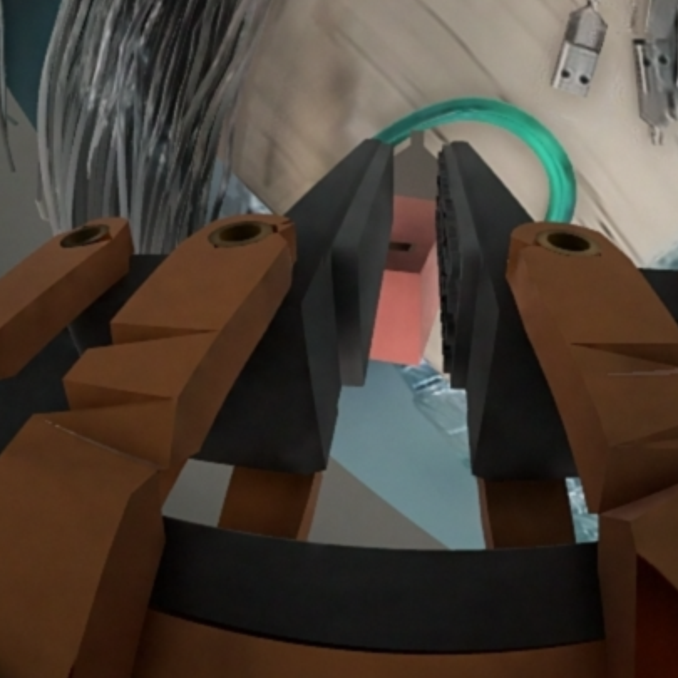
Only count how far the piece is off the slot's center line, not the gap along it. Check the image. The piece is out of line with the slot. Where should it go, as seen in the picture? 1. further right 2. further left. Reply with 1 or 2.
2
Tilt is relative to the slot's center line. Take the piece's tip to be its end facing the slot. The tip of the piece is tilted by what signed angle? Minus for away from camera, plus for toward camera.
-16°
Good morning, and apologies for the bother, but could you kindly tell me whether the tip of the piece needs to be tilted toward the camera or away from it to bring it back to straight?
Toward
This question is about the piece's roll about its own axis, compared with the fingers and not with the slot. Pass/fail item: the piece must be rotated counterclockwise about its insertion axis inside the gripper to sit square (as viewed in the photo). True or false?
True
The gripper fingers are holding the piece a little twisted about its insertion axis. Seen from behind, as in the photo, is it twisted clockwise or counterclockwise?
Clockwise
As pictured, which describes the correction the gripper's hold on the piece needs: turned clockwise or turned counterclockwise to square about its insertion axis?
It needs to be turned counterclockwise.
